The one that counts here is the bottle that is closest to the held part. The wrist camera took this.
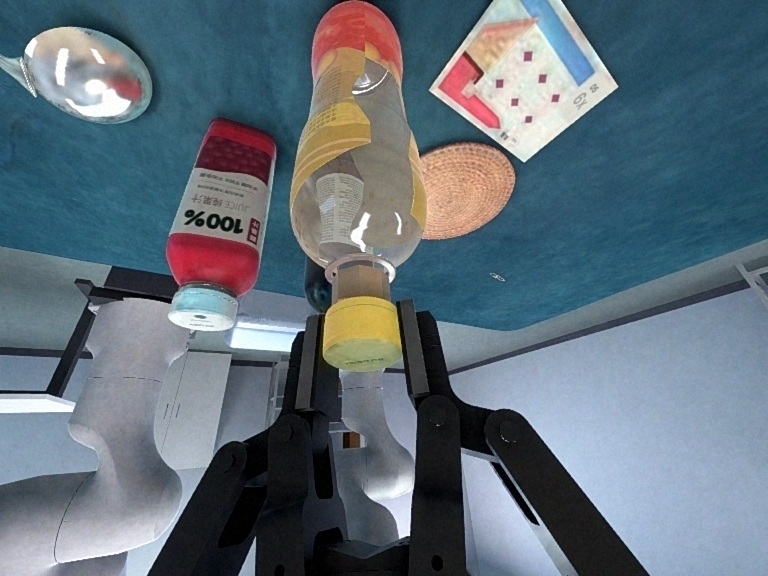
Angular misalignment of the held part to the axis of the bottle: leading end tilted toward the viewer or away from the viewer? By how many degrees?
10° away
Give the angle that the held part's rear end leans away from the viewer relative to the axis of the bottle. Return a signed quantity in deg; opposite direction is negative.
-10
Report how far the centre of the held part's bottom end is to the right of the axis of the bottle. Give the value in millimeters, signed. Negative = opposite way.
0.6
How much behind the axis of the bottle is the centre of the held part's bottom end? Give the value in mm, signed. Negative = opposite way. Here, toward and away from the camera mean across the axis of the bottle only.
-1.8
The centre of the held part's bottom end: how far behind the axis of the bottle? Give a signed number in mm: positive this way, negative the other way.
-1.8
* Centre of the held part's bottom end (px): [363, 317]
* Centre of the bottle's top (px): [361, 307]
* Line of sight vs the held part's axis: 58°
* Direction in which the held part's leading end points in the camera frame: [-0.06, -0.79, 0.61]
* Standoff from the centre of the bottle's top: 5.2 mm
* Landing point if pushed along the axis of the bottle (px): [362, 306]
